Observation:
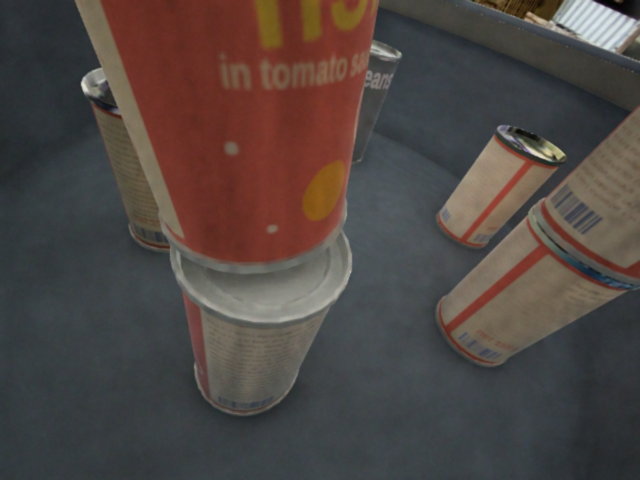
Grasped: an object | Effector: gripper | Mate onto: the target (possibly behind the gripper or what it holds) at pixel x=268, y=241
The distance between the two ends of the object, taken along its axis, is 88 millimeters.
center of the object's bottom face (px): (258, 204)
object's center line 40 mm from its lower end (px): (242, 38)
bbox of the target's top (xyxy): [169, 186, 352, 322]
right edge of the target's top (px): (352, 251)
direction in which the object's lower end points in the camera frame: [-0.08, 0.71, 0.70]
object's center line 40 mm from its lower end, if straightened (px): (275, 45)
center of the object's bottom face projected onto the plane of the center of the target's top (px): (256, 221)
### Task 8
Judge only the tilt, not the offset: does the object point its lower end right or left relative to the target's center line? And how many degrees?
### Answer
right, 9°
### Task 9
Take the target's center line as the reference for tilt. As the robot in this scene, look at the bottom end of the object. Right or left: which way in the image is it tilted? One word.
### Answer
right
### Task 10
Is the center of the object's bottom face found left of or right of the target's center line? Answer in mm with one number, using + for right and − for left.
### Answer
-4.2
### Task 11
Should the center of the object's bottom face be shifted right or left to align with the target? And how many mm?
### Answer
right, 4.2 mm
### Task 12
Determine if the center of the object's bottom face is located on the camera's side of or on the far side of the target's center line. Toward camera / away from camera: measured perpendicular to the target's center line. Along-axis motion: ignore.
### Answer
far side
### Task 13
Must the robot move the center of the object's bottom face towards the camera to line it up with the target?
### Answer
yes
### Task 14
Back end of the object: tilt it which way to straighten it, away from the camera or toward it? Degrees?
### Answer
Toward the camera, 2°
